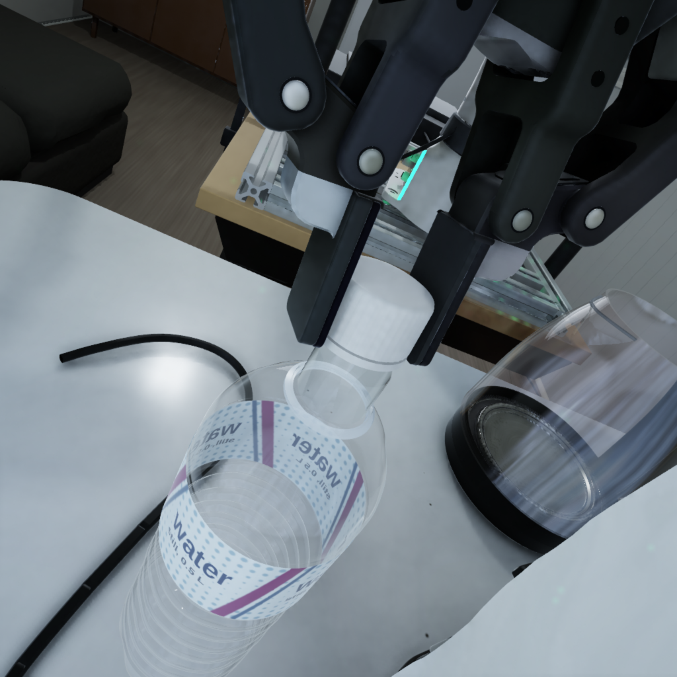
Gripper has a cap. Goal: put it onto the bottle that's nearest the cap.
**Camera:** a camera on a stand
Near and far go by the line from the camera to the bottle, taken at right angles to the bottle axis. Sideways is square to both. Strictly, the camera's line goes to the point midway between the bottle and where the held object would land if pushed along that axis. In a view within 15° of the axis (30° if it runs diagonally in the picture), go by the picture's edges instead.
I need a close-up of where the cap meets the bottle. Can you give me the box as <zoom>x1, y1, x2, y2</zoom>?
<zoom>250, 240, 440, 430</zoom>
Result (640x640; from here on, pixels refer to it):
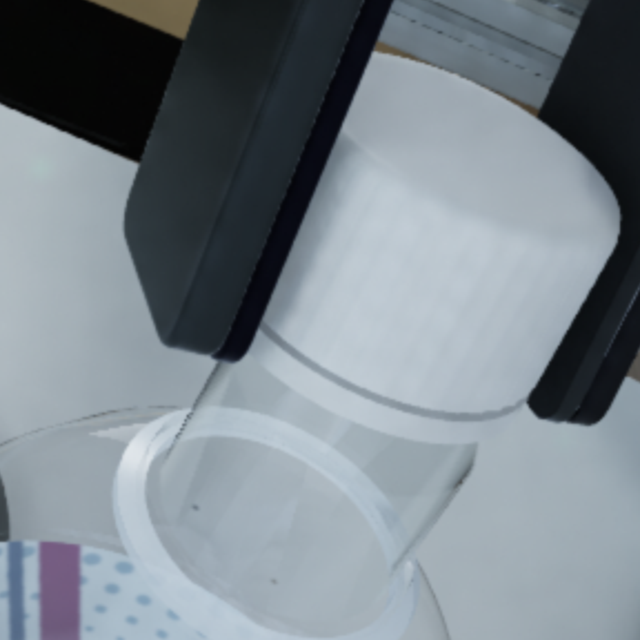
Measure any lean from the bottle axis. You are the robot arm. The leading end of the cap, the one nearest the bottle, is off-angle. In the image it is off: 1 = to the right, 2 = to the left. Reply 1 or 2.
1
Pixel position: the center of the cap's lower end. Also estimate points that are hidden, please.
(366, 329)
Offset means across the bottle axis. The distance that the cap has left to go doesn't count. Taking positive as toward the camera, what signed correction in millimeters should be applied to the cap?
+1 mm
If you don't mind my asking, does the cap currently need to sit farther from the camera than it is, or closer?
closer
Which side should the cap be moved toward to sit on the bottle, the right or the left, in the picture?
right
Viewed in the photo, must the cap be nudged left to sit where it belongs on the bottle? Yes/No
No
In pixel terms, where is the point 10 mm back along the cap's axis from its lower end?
(419, 227)
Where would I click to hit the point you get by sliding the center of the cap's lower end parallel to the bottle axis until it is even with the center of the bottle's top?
(341, 370)
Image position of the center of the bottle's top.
(356, 391)
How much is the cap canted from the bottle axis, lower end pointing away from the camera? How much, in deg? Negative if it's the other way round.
-4.8
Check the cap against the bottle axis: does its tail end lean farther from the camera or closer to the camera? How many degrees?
4.8° farther
